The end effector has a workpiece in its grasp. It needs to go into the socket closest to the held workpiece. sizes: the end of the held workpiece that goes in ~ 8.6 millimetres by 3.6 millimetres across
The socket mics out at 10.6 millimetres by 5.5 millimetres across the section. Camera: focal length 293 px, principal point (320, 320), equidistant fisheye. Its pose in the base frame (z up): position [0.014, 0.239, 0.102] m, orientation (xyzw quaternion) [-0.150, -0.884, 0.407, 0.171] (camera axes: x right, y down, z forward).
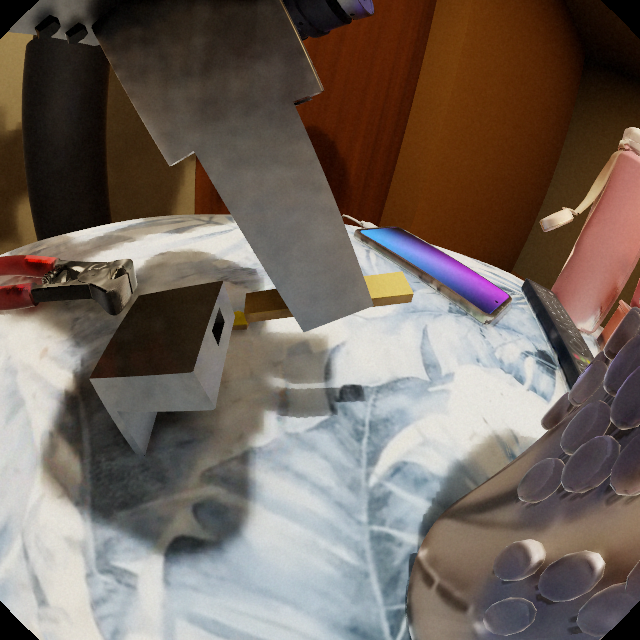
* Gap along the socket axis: 8.6 mm

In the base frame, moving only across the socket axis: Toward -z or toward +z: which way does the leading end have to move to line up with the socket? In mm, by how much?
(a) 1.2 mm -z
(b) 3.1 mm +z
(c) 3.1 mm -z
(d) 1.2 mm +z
c

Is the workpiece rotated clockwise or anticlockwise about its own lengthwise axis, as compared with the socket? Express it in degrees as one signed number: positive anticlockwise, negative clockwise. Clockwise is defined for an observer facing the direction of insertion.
11.5

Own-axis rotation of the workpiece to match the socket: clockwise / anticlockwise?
Clockwise
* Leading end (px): (245, 307)

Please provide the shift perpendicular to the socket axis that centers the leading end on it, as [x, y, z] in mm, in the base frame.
[0.0, 2.7, -3.1]
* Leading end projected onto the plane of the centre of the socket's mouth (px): (217, 311)
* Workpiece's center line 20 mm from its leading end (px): (317, 298)
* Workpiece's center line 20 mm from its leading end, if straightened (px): (317, 298)
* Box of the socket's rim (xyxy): [211, 307, 224, 346]

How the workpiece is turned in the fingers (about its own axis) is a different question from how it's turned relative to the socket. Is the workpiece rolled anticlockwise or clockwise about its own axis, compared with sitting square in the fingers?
Anticlockwise

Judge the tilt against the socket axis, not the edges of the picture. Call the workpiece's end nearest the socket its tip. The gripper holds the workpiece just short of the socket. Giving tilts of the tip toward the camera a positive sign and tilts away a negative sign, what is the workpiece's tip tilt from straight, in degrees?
+4.1°

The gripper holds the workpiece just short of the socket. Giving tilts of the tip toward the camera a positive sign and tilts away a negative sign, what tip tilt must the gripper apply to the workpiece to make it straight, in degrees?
-4.1°
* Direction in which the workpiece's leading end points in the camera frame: [-0.99, 0.14, -0.07]

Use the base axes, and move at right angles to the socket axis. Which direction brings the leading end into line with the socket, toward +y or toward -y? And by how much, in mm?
2.7 mm +y

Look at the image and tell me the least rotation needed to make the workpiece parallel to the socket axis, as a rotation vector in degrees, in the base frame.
[0, 2, -4]

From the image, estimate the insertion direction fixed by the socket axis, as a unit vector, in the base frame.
[0.90, -0.33, -0.28]
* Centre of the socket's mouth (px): (218, 326)
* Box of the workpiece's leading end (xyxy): [243, 293, 247, 322]
